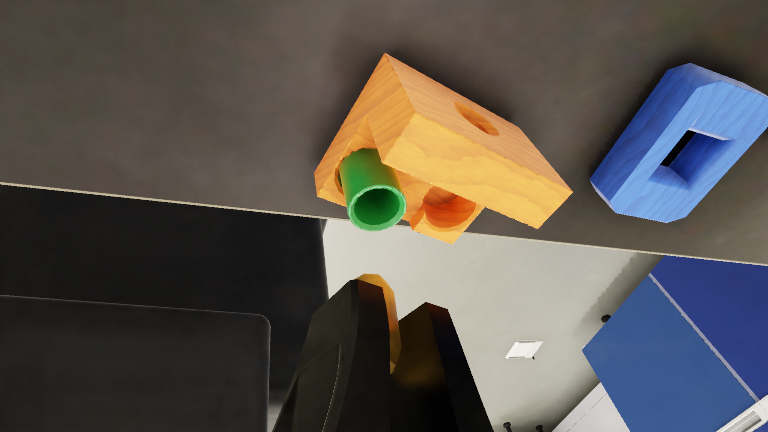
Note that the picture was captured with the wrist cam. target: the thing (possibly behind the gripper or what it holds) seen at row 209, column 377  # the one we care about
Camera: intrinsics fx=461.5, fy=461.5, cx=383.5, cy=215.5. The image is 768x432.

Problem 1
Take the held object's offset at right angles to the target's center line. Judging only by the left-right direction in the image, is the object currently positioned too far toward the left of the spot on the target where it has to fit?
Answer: Yes
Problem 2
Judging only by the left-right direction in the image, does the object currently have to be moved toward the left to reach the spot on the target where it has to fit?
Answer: No
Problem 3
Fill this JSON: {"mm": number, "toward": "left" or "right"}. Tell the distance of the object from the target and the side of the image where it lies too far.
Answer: {"mm": 7.3, "toward": "left"}
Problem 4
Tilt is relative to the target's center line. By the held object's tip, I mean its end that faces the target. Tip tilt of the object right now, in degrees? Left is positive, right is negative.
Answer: -6°
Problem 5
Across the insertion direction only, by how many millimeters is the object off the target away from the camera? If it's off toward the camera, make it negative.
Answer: -2.9 mm
